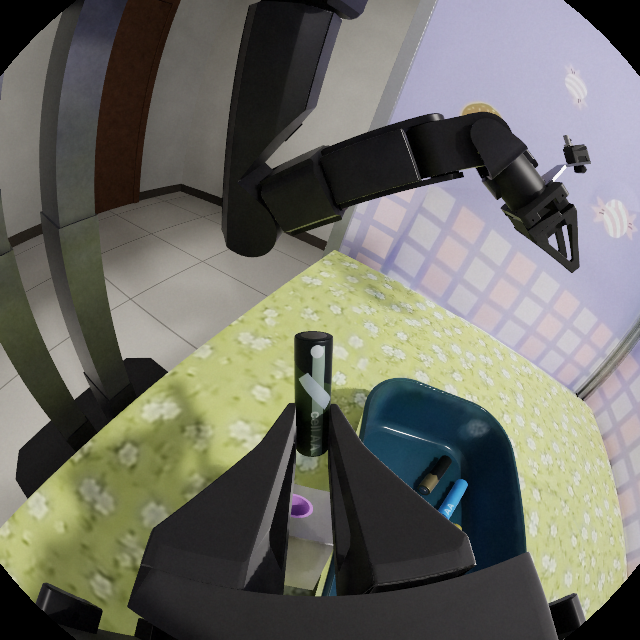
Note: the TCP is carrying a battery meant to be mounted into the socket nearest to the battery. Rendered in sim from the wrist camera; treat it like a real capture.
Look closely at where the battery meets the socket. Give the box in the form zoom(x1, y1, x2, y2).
zoom(190, 320, 430, 560)
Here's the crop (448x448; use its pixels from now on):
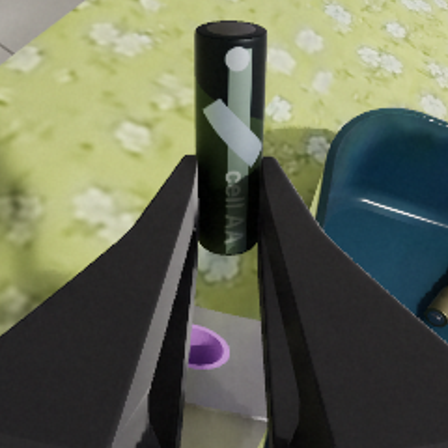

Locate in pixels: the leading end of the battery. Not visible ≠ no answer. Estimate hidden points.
[227, 242]

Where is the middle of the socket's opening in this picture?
[193, 345]

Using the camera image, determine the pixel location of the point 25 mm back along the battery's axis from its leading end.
[229, 148]

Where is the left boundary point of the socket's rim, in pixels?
[163, 336]

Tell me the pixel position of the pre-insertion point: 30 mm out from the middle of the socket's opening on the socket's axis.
[220, 253]

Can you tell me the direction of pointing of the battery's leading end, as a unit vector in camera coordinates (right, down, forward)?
[-0.02, 0.98, 0.21]

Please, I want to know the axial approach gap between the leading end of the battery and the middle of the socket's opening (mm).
36

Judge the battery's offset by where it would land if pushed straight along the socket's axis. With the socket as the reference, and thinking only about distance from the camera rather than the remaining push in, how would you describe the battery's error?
Closer to the camera than the target

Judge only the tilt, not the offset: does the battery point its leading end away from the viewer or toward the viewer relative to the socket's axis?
away

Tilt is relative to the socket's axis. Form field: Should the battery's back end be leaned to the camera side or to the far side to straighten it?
The back end should be leaned 14° to the far side.

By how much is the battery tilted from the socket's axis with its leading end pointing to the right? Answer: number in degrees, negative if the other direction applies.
12

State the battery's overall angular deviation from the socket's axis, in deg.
18
